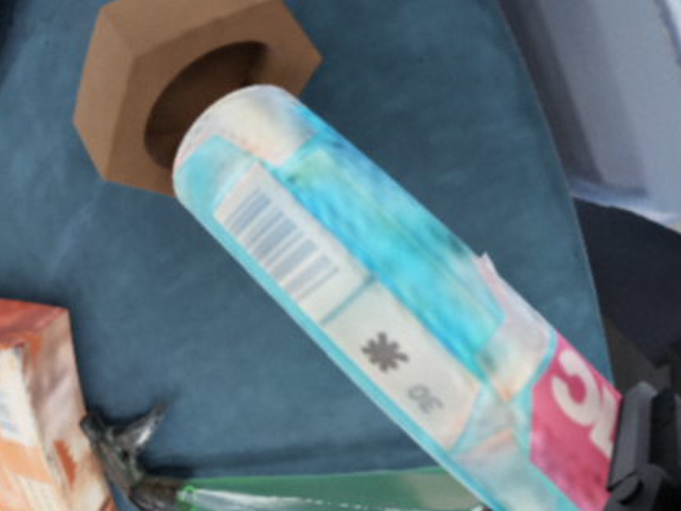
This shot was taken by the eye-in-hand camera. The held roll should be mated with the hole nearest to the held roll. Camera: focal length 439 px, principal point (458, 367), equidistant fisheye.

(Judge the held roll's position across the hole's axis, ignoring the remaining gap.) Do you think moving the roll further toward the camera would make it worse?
No

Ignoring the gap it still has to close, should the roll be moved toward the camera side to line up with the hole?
Yes

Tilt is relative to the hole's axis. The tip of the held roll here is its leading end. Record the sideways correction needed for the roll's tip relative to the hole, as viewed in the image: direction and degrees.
Right, 5.8°

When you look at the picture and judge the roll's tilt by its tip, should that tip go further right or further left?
The tip should go further right.

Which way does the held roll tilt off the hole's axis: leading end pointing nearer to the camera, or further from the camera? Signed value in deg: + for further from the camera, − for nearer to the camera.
6.9

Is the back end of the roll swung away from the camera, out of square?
No

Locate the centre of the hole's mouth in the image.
(217, 108)

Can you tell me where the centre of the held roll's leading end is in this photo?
(232, 146)

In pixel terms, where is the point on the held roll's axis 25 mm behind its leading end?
(278, 189)

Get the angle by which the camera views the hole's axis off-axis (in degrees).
50.5

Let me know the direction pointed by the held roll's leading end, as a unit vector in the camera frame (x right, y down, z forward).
[-0.72, -0.69, 0.00]

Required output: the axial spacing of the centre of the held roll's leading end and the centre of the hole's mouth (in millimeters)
10.6

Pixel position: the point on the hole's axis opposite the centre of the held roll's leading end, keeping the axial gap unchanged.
(233, 128)

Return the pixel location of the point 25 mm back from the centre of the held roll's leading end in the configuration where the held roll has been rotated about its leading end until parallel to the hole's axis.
(275, 199)

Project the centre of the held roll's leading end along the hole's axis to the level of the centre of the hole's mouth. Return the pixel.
(217, 126)
